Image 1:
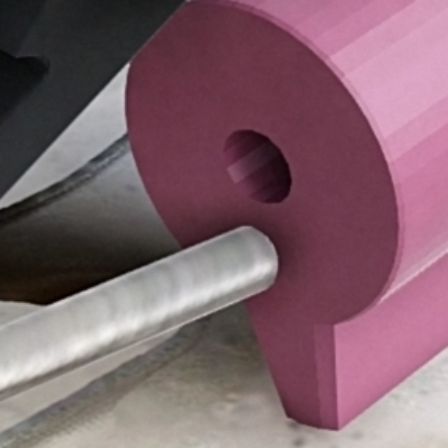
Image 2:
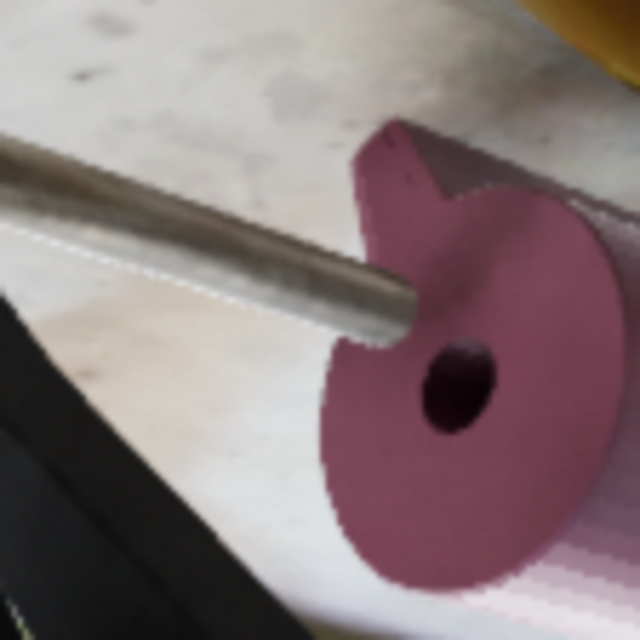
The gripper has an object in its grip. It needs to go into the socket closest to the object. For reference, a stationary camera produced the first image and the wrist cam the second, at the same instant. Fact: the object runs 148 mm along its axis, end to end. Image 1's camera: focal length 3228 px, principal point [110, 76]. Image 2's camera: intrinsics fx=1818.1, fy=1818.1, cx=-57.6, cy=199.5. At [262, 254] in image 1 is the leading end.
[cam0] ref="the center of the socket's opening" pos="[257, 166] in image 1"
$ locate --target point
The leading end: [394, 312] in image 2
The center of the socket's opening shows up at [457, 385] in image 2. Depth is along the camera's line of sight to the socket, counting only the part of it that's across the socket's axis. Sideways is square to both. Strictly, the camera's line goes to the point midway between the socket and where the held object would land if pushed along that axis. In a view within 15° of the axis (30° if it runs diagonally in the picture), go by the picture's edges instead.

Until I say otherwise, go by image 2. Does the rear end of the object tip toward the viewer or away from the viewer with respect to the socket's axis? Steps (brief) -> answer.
Leading end at [394, 312]
30 mm back along its center line: [189, 234]
If it were straight, that would be at [152, 228]
The difference has a component of 32.3 px toward the viewer
At about 5.81 px/mm, that's 32.3 / 5.81 = 5.6 mm
Its rear end leans asin(5.6 / 30) = 11° that way, so its leading end points away from the viewer
Final answer: Toward
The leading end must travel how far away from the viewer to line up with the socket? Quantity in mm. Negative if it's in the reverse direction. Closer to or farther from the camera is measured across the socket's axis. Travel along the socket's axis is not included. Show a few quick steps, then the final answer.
Image 2: leading end at [394, 312], socket at [457, 385]
Image 1: leading end at [262, 254], socket at [257, 166]
Let g be the gap along the axis, d the offset away from image 2's camera, and s the offset downward in image 2
s ≈ -4.8 mm
In image 2 it looks 7.9 mm out along the axis: 0.75 g + 0.66 d + 0.01 s = 7.9
In image 1 it looks 8.5 mm across the axis (down is positive): 0.99 d - 0.13 s = 8.5
Solving: g = 3.6 mm, d = 8.0 mm
Final answer: -8.0
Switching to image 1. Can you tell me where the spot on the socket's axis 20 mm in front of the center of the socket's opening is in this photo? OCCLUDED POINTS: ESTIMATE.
[141, 245]
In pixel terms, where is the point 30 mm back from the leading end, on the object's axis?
[55, 337]
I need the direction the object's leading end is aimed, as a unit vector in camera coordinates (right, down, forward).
[0.77, -0.27, 0.57]
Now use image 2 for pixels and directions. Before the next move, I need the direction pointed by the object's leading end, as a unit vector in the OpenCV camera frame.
[0.77, 0.27, 0.58]
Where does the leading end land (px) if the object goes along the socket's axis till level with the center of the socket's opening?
[421, 321]
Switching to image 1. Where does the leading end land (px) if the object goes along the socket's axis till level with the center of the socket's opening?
[282, 240]
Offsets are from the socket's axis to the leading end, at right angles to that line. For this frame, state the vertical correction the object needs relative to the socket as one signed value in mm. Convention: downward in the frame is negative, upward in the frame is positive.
+8.5 mm
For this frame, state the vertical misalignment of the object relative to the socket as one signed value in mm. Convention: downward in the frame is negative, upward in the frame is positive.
-8.5 mm
